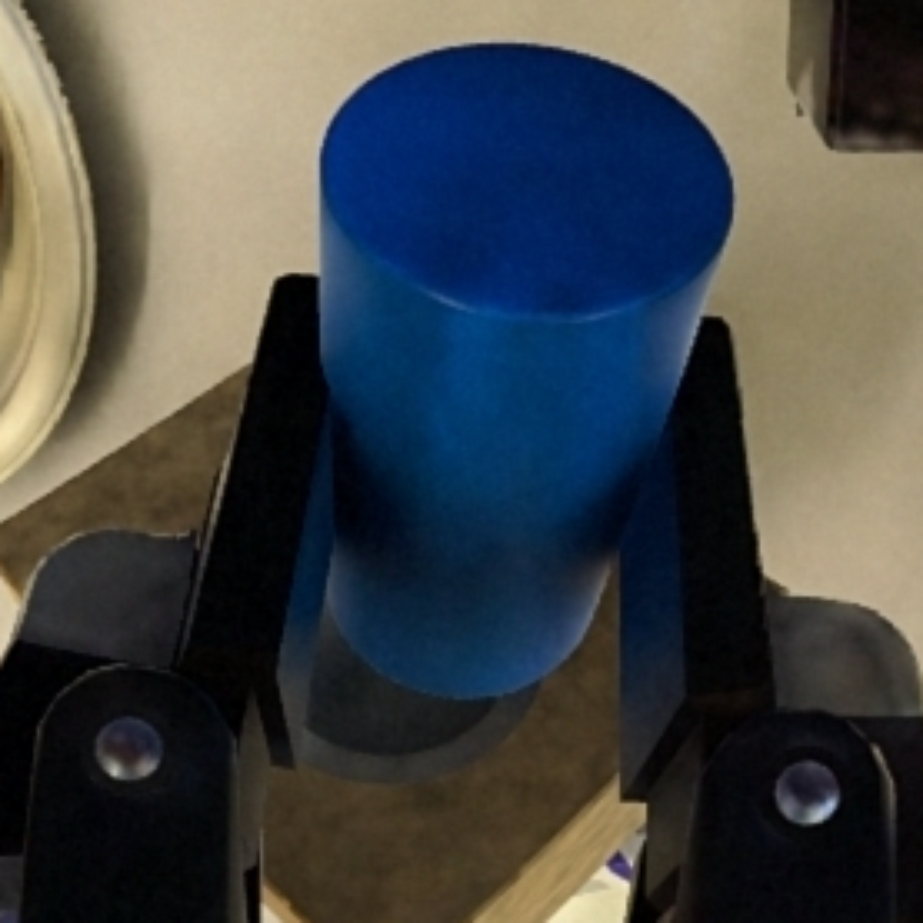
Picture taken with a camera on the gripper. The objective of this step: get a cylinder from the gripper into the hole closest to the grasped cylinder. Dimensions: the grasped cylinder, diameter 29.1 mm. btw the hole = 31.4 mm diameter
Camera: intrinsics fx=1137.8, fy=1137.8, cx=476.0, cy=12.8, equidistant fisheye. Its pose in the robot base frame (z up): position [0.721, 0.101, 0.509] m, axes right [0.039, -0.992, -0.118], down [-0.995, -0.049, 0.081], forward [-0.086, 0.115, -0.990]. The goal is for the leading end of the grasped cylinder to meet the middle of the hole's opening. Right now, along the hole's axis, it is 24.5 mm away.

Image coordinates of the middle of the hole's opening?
(389, 644)
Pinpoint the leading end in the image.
(461, 579)
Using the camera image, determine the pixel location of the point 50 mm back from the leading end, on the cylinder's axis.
(511, 258)
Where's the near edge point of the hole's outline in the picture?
(400, 755)
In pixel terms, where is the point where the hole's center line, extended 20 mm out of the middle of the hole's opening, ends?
(375, 566)
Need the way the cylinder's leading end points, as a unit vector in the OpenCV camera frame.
[-0.08, 0.83, 0.54]
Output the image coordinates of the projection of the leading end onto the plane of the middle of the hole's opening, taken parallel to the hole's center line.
(466, 674)
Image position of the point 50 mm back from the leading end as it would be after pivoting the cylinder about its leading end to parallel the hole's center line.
(442, 243)
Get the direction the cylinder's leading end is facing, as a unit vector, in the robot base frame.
[-0.88, 0.11, -0.46]
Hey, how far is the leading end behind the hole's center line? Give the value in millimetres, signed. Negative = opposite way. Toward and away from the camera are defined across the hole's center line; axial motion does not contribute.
-5
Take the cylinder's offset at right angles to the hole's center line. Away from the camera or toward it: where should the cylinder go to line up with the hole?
Away from it
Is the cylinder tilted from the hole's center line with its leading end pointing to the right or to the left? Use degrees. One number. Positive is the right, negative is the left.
-6
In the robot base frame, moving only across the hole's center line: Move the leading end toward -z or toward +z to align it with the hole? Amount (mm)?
-z, 3 mm
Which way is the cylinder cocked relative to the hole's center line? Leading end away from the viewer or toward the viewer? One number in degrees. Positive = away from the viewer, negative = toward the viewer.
2
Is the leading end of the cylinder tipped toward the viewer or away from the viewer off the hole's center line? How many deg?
Away, 2°
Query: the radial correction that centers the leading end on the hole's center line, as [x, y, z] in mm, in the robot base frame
[1.3, 10.2, -2.7]
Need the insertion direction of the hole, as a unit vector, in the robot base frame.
[-0.89, 0.00, -0.45]
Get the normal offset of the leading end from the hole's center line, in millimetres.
11 mm
